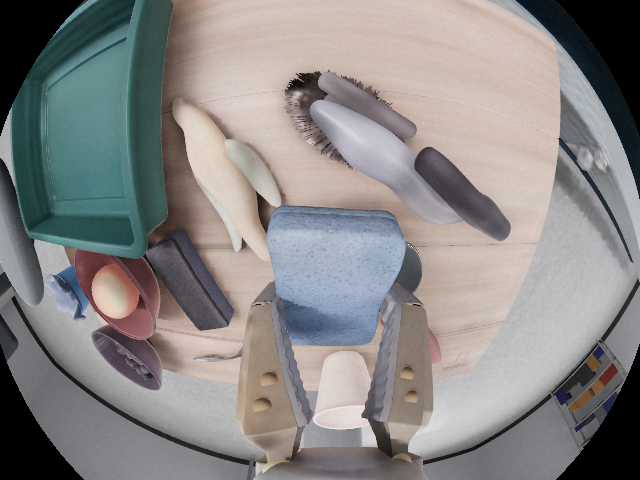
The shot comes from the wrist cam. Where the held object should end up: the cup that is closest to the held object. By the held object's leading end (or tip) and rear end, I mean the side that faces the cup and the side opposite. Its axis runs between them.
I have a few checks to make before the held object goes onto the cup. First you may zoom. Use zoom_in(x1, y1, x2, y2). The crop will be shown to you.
zoom_in(160, 120, 520, 480)
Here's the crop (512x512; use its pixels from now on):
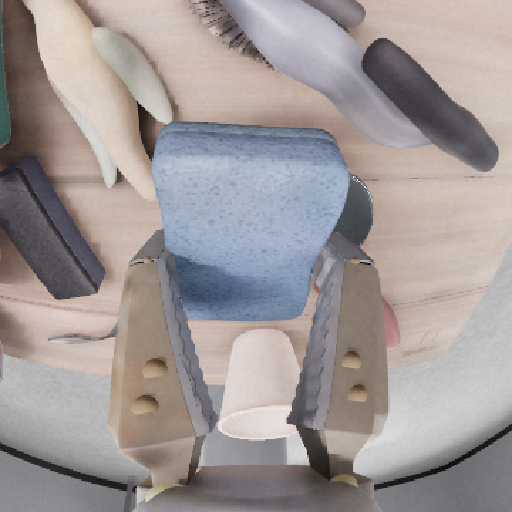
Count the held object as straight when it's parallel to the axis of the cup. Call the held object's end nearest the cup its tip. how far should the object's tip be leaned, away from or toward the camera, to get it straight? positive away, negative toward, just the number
+14°
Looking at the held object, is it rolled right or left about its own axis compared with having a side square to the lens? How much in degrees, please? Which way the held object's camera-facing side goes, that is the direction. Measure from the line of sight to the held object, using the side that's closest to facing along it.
Right, 3°
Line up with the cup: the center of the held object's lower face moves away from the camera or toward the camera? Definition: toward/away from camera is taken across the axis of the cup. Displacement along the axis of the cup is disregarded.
Away
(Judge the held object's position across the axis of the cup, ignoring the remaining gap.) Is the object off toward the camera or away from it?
toward
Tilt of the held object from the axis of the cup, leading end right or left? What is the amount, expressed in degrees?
Right, 4°
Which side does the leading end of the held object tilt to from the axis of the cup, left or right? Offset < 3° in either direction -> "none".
Right
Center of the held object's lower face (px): [245, 230]
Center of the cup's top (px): [314, 226]
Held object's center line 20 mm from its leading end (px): [246, 268]
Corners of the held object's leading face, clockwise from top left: [152, 120], [344, 121], [297, 290], [185, 291]
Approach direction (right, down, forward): [0.01, -0.43, 0.90]
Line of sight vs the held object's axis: 51°
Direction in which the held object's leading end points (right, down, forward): [0.01, -0.65, 0.76]
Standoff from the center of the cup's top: 16.3 mm
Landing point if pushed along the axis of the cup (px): [244, 210]
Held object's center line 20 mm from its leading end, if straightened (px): [247, 260]
